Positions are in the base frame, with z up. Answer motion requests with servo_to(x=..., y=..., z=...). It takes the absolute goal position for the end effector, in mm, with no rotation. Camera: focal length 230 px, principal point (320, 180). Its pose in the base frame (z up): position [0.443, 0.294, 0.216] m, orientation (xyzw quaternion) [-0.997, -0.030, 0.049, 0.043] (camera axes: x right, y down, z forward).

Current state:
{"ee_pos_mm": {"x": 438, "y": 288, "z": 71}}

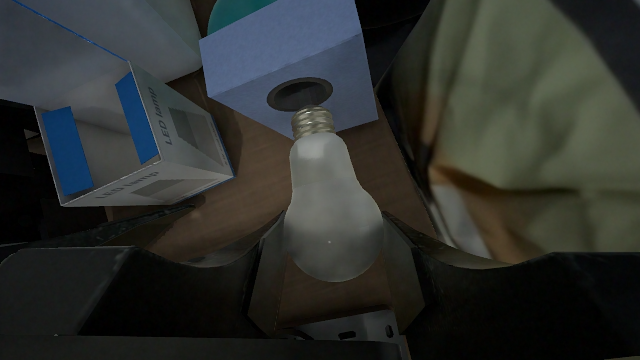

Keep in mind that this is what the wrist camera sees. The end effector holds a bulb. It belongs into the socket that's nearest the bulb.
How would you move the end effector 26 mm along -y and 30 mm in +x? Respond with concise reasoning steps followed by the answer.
Now at {"x": 438, "y": 288, "z": 71}
Move by {"x": 30, "y": -26, "z": 0}
x: 438 + 30 = 468
y: 288 - 26 = 262
z: 71 + 0 = 71
=> servo_to(x=468, y=262, z=71)

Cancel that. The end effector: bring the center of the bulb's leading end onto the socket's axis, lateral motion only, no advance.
servo_to(x=435, y=287, z=84)
